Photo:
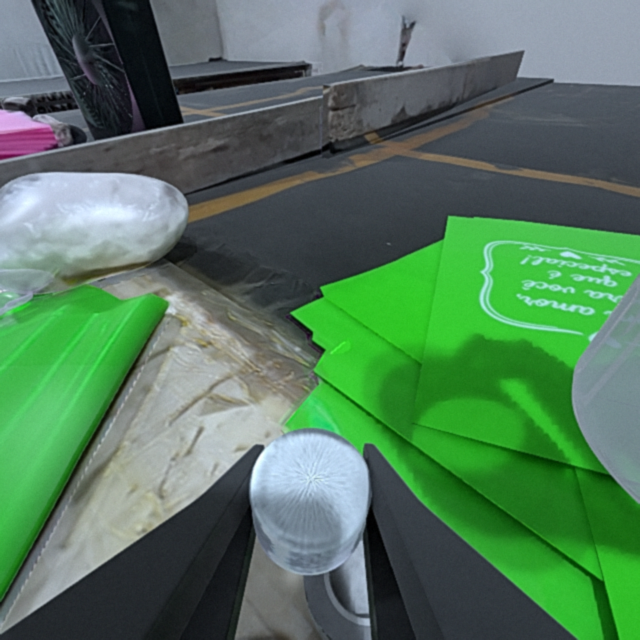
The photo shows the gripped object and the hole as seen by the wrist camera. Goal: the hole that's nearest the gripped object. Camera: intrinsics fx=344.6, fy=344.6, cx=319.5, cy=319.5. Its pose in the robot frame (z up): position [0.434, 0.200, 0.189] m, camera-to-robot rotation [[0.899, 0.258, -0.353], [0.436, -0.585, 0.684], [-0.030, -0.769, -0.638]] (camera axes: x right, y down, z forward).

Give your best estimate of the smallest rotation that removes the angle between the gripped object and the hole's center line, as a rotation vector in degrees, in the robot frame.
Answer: [1, -4, 0]

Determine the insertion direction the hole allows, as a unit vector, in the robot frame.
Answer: [0.00, 0.00, -1.00]

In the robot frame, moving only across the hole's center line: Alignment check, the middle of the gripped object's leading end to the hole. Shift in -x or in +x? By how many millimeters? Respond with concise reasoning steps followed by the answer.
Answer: Move right ≈ 20.5 mm, along [0.90, 0.44, 0.00]
Move down in the image ≈ -6.9 mm, along [0.44, -0.90, 0.00]
x: 20.5 × 0.9 + -6.9 × 0.44 = 15.4 mm
=> +x, 15.4 mm

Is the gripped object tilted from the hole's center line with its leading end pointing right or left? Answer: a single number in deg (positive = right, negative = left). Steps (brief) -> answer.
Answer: Leading end at (309, 507)
10 mm back along its center line: (310, 492)
If it were straight, that would be at (308, 491)
The difference has a component of 2.4 px right
At about 3.79 px/mm, that's 2.4 / 3.79 = 0.6 mm
Its upper end leans asin(0.6 / 10) = 3° that way, so its leading end points left
=> -3

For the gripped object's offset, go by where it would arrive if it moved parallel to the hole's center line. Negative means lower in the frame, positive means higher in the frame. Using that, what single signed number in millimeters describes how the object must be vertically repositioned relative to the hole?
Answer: +6.9 mm

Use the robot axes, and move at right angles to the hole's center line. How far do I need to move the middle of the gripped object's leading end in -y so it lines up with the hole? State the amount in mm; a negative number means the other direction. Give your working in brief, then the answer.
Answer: Move right ≈ 20.5 mm, along [0.90, 0.44, 0.00]
Move down in the image ≈ -6.9 mm, along [0.44, -0.90, 0.00]
y: 20.5 × 0.44 + -6.9 × -0.9 = 15.2 mm
=> -15.2

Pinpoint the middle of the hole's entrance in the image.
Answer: (364, 572)

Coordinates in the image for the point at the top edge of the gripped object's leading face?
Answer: (311, 454)

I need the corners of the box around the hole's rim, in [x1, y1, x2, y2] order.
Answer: [328, 533, 400, 618]

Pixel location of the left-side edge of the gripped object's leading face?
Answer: (253, 506)

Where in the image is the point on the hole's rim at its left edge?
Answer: (328, 572)

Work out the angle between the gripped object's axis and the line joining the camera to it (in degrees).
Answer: 21°

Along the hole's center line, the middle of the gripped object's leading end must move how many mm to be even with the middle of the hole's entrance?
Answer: Hard to tell when looking along the axis: roughly 76 to 96 mm. A look from the side would settle it.

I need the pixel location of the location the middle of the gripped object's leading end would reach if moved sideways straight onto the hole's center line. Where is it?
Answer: (379, 482)

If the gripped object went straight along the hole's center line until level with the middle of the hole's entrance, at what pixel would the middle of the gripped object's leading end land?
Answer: (319, 591)
